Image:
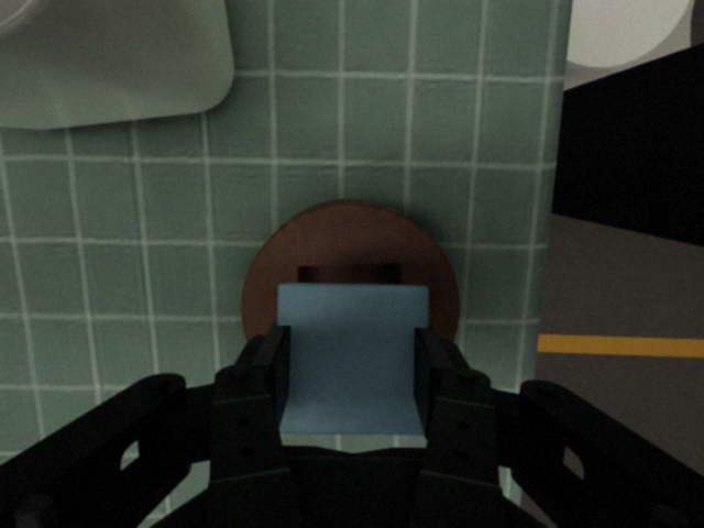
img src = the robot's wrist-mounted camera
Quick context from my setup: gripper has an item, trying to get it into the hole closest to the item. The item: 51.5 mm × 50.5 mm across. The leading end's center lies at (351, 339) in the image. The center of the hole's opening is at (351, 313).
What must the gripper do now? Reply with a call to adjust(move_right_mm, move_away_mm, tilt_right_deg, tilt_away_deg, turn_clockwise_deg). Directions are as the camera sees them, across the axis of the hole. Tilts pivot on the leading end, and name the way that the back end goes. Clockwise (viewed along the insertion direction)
adjust(0.7, 1.9, 0, 15, -3)
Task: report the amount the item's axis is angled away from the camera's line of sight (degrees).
7°
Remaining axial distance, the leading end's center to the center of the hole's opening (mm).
42.6 mm
